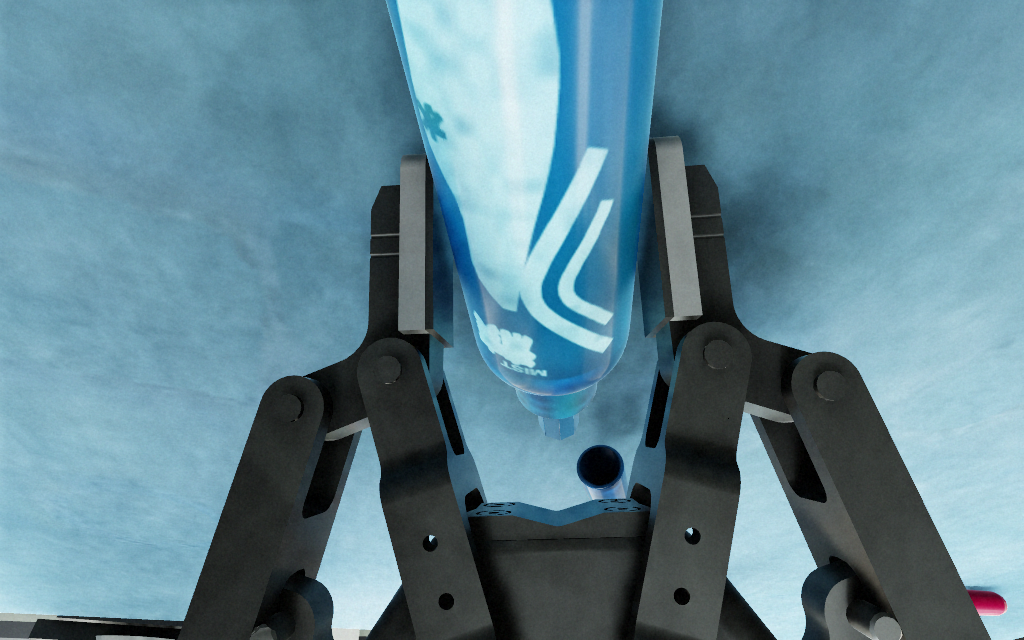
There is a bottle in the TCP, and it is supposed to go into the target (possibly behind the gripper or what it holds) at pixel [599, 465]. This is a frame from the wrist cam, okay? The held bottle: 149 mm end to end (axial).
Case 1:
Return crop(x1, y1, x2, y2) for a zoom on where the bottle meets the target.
crop(490, 290, 710, 510)
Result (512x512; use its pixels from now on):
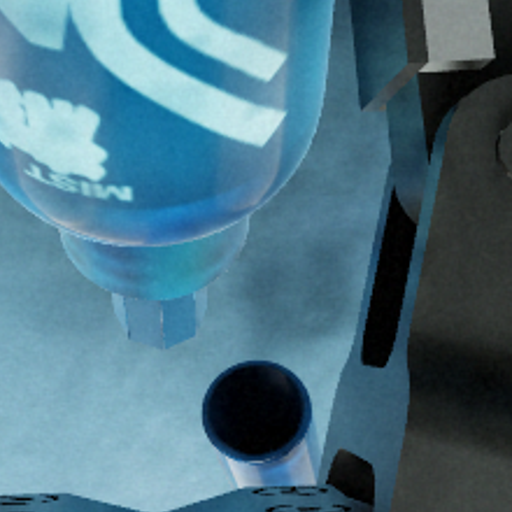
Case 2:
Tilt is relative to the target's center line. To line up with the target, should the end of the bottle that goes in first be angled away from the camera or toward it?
toward
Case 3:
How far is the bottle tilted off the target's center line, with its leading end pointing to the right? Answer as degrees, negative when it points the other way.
-9
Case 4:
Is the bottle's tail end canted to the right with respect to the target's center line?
yes
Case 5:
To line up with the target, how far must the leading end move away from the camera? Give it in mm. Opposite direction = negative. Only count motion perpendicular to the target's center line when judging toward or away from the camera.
-5
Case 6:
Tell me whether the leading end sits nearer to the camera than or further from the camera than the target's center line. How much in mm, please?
5 mm further
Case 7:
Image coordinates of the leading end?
(160, 307)
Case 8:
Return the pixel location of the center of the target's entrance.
(255, 408)
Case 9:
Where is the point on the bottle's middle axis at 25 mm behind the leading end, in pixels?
(153, 214)
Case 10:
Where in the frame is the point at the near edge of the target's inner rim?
(271, 450)
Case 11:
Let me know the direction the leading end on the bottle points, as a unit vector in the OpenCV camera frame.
[0.11, 0.63, 0.77]
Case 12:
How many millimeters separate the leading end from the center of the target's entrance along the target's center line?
31 mm
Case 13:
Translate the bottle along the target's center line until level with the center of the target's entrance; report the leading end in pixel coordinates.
(198, 399)
